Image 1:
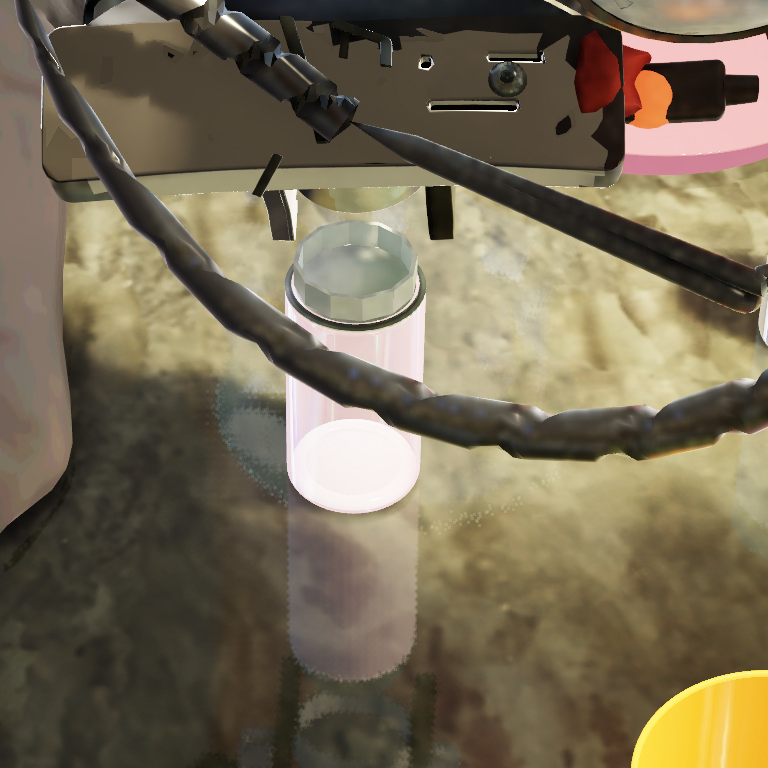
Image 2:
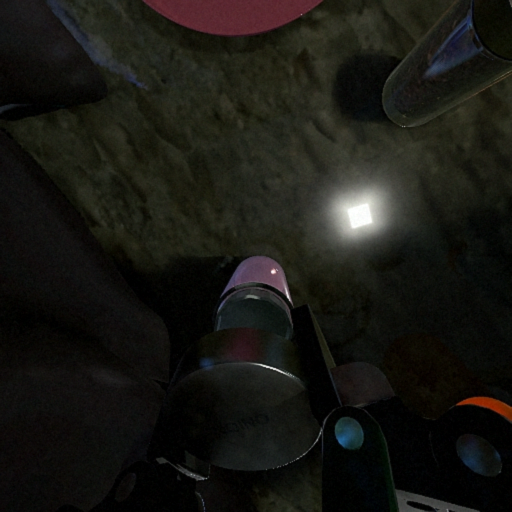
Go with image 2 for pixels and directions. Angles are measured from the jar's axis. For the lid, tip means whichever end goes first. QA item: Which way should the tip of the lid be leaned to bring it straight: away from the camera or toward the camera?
The tip should be leaned 11° away from the camera.
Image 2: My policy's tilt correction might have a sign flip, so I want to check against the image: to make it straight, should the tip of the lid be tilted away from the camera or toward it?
The tip should be tilted away from the camera.
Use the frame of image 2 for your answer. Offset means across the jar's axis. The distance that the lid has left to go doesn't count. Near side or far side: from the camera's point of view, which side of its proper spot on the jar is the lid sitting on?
Near side
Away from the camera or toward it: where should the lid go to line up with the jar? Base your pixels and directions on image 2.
Away from it
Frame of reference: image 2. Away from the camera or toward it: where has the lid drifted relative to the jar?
Toward it
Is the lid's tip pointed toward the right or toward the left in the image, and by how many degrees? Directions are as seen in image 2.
Toward the left, 2°
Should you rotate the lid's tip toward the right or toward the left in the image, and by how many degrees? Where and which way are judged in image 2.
Toward the right, 2°
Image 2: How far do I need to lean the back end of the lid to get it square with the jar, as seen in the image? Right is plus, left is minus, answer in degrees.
-2°
